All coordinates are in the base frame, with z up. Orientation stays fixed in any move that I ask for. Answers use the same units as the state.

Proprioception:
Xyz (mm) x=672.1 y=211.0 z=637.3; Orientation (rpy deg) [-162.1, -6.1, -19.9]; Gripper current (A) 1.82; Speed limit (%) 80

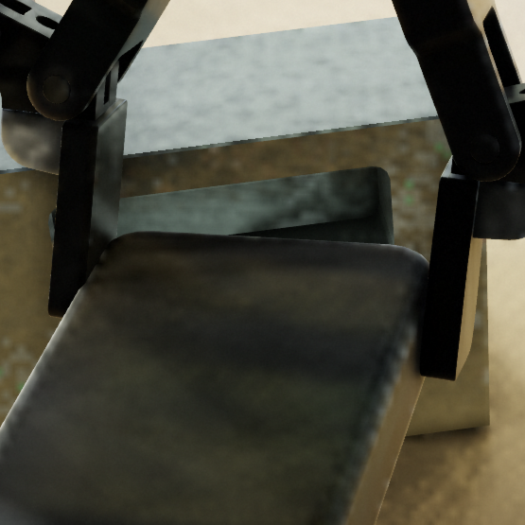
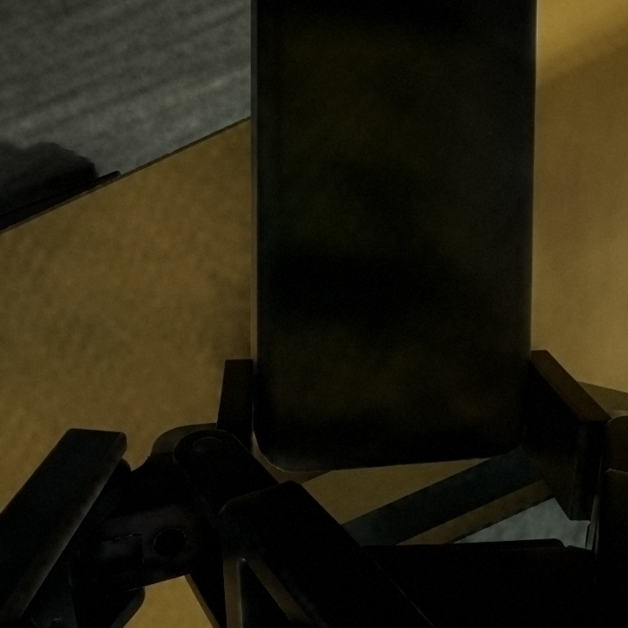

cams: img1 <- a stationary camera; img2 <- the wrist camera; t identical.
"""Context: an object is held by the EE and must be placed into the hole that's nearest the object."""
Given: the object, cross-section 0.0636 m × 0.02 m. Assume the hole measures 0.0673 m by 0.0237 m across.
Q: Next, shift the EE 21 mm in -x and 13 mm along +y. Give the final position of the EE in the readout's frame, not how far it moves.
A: x=651.1 y=224.0 z=637.3
